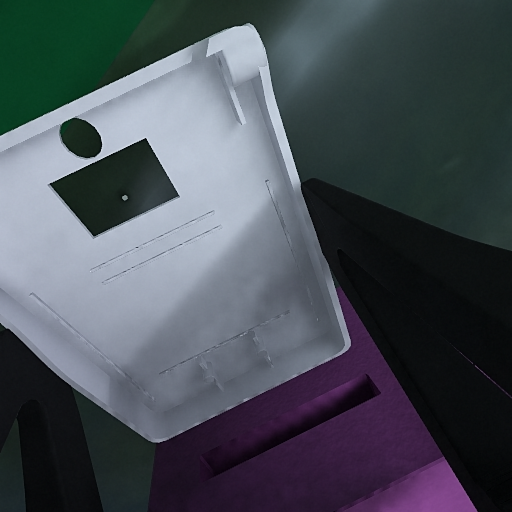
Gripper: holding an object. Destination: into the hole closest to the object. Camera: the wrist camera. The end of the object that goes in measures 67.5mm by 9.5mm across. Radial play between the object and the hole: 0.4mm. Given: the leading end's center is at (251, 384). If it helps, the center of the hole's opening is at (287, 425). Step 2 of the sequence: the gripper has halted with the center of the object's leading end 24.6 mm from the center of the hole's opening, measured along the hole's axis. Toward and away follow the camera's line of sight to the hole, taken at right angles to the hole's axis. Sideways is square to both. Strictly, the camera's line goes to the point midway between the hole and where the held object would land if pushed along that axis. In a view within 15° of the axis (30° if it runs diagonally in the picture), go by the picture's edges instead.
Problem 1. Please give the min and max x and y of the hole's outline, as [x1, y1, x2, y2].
[199, 372, 381, 483]
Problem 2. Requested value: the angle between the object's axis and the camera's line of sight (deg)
35.2
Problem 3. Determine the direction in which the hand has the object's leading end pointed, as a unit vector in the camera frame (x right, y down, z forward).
[0.35, 0.73, 0.59]
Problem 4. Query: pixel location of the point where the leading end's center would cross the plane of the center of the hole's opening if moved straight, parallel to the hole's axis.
(279, 431)
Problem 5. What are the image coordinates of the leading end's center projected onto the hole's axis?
(259, 378)
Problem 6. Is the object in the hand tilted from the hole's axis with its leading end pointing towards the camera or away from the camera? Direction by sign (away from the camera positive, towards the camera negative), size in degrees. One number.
13.0
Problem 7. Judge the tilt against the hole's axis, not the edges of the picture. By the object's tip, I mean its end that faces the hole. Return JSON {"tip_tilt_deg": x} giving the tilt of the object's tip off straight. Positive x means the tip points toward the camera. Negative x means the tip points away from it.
{"tip_tilt_deg": -13.0}
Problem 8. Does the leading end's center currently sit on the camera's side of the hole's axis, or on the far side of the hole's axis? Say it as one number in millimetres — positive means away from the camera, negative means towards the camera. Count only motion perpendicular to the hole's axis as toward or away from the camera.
0
